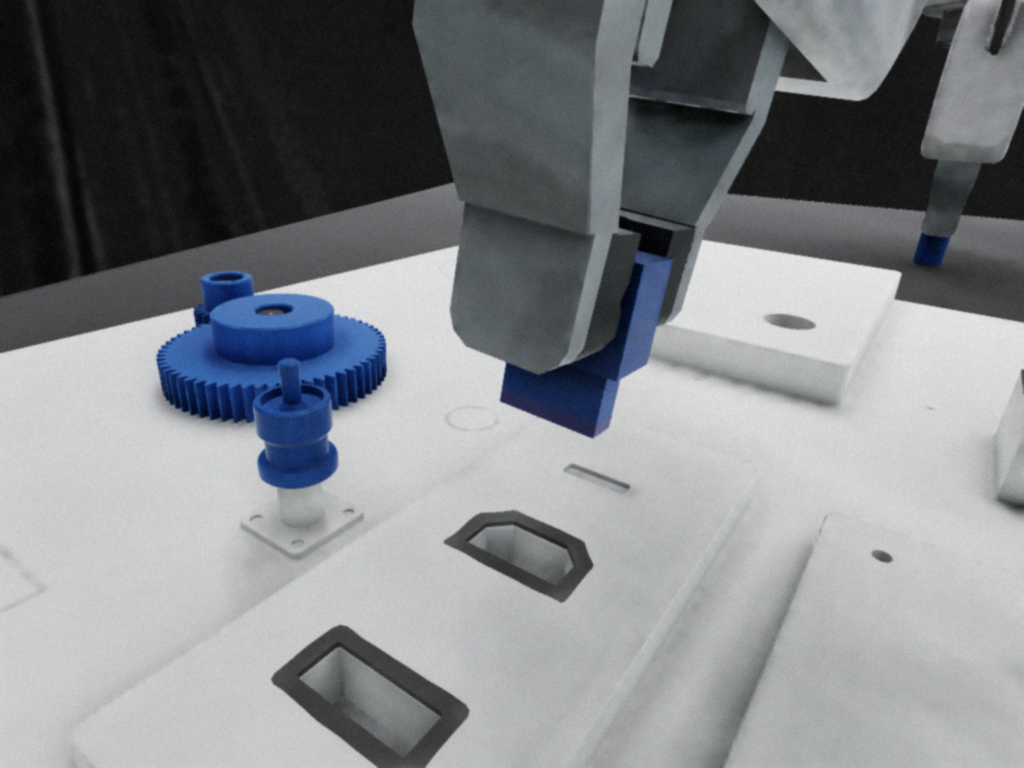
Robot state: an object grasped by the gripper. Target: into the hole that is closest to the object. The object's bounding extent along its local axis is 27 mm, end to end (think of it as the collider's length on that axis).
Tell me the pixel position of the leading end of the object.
(556, 412)

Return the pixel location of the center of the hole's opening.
(524, 547)

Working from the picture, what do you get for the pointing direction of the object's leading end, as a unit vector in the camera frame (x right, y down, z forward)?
[-0.16, 0.92, 0.35]

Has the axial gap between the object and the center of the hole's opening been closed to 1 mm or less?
No

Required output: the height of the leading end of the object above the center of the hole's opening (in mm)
25.1 mm

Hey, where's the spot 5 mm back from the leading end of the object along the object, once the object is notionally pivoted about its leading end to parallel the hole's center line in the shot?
(558, 384)

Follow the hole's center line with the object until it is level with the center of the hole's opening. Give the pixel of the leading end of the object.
(545, 540)

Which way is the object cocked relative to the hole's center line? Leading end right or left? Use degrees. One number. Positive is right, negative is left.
-6

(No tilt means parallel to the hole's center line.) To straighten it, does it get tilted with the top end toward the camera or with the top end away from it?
Top toward

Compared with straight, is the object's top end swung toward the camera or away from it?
The top end is swung away from the camera.

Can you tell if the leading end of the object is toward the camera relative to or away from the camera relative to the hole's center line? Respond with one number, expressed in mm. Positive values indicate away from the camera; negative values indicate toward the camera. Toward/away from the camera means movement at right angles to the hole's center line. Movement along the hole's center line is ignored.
2.4

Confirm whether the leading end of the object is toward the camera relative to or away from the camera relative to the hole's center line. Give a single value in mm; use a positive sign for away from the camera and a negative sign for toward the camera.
2.4

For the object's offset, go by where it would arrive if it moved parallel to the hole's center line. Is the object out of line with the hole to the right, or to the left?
right

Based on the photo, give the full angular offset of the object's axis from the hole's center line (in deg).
7°
